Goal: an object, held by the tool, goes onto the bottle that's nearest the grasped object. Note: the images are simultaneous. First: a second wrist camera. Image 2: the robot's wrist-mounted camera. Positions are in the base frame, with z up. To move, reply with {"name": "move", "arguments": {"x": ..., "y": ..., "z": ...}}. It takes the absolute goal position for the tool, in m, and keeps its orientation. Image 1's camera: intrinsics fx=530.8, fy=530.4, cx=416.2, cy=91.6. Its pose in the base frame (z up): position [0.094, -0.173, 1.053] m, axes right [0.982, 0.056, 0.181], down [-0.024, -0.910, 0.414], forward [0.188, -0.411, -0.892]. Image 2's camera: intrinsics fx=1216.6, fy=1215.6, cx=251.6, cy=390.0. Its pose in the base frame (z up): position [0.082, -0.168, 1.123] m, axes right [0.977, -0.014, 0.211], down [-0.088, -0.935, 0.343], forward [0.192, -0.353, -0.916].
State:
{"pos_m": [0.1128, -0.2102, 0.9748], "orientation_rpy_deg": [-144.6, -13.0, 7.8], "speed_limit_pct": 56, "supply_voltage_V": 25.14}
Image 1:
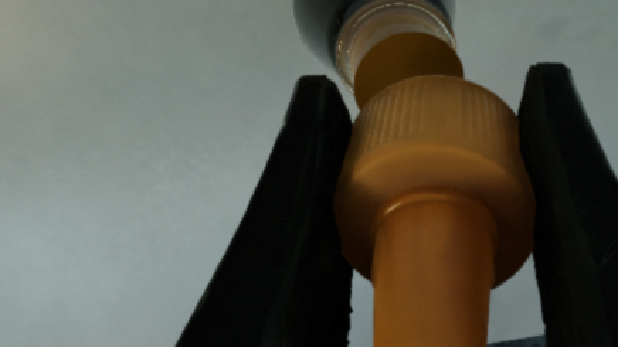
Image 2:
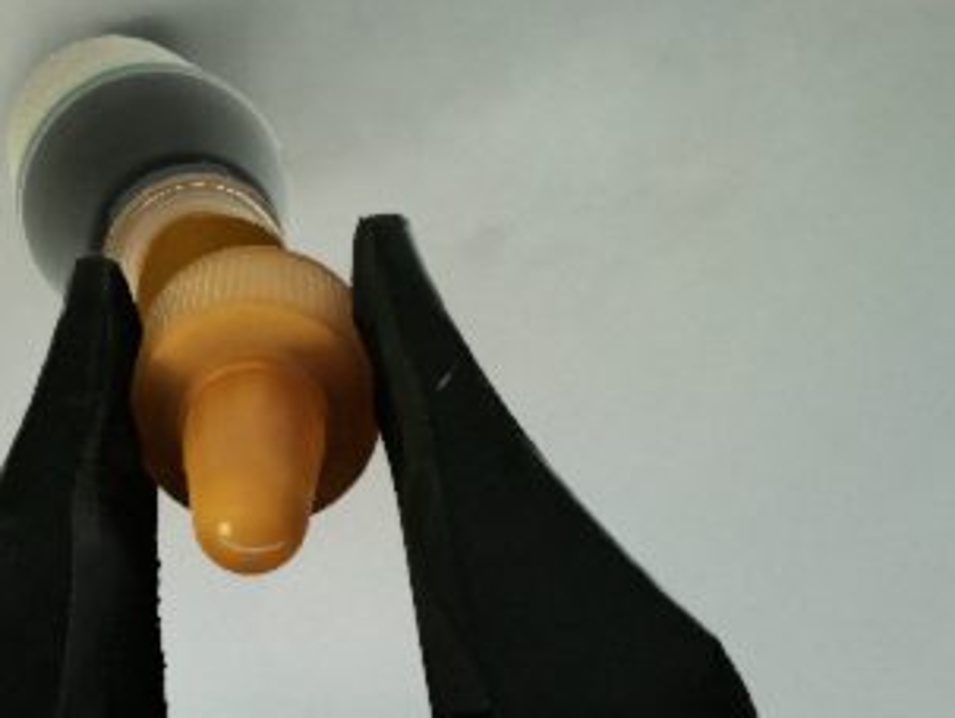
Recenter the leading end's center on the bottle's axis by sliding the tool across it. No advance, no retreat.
{"name": "move", "arguments": {"x": 0.1132, "y": -0.2104, "z": 0.9748}}
